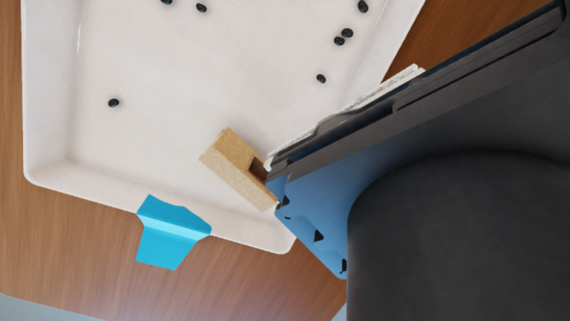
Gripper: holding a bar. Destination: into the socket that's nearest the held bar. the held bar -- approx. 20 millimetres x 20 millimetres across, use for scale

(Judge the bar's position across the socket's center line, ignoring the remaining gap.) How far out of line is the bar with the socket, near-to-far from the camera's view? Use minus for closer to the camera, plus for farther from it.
+3 mm
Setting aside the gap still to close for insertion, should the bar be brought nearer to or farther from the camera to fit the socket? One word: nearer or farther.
nearer
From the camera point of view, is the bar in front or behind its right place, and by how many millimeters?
Behind, 3 mm
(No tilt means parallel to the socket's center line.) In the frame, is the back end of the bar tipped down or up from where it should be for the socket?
down
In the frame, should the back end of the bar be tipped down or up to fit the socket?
up
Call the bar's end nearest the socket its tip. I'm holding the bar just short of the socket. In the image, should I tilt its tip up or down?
Down
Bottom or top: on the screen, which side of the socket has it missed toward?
bottom
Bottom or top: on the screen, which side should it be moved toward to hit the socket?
top
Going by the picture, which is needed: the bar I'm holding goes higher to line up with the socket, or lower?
higher
